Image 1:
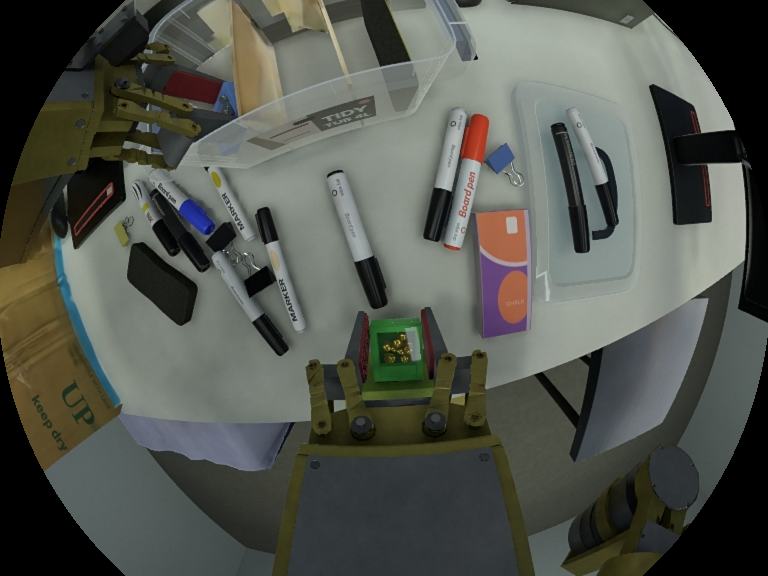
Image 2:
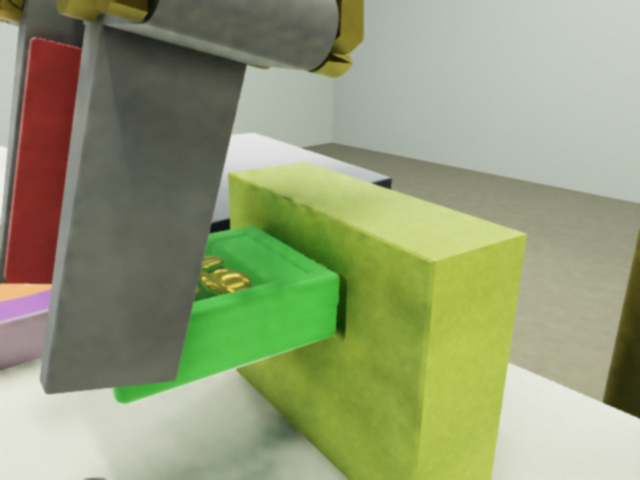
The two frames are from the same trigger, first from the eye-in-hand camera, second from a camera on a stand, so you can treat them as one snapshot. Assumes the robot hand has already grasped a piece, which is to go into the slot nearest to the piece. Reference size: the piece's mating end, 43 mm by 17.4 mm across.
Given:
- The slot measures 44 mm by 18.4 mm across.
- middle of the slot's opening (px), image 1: (398, 375)
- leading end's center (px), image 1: (398, 376)
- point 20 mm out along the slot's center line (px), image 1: (397, 357)
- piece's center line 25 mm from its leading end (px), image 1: (397, 352)
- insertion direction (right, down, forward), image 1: [0.09, 0.96, 0.25]
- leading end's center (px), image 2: (293, 275)
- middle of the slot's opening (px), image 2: (296, 281)
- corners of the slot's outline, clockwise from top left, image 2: (255, 227), (347, 277), (345, 345), (256, 284)
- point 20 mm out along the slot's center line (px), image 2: (230, 299)
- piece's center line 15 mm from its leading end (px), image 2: (244, 287)
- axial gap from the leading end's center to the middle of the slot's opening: 0.9 mm
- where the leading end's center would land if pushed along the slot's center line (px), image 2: (296, 274)
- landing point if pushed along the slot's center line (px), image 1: (398, 377)
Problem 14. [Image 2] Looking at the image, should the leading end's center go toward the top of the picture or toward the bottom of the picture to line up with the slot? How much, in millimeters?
1.9 mm down
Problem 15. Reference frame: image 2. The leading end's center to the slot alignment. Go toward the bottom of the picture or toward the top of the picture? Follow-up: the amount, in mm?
1.9 mm down
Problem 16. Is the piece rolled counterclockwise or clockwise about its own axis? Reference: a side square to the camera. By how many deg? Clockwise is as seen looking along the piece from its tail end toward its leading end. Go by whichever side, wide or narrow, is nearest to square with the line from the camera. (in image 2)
28° clockwise
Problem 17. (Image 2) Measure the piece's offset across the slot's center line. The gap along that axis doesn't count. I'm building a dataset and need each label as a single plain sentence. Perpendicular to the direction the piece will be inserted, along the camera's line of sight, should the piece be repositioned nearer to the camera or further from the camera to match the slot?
It should be repositioned further from the camera.
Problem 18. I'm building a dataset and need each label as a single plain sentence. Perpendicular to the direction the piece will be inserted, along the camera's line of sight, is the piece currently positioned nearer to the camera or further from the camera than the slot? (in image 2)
It is positioned nearer to the camera.
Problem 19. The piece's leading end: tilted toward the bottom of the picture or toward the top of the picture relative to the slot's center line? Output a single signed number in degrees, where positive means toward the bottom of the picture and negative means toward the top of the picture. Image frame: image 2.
1
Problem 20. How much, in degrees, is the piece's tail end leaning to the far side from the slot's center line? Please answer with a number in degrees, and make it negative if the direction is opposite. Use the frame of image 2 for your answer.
1
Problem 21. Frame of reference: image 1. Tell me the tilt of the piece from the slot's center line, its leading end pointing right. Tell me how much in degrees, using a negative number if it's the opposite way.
-1
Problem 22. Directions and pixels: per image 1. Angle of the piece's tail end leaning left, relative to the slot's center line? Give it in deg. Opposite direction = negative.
-1
